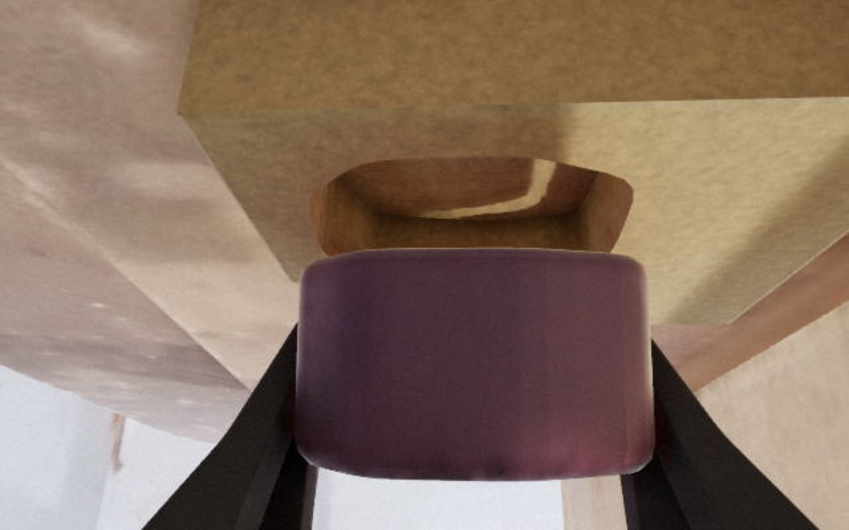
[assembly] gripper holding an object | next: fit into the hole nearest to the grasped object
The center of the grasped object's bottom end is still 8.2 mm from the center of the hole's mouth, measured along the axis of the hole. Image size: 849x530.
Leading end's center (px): (474, 270)
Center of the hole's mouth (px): (473, 242)
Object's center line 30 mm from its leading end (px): (475, 420)
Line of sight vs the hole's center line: 65 deg
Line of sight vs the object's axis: 83 deg
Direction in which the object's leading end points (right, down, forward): [0.00, -0.99, 0.13]
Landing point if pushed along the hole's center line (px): (473, 234)
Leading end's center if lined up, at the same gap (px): (474, 277)
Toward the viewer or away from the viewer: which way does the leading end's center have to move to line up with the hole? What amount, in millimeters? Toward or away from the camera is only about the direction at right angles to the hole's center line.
Away, 3.9 mm
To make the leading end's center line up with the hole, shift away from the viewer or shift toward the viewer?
Away
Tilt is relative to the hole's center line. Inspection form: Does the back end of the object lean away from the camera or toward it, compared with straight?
The back end leans 16° away from the camera.
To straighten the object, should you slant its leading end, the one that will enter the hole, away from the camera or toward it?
away
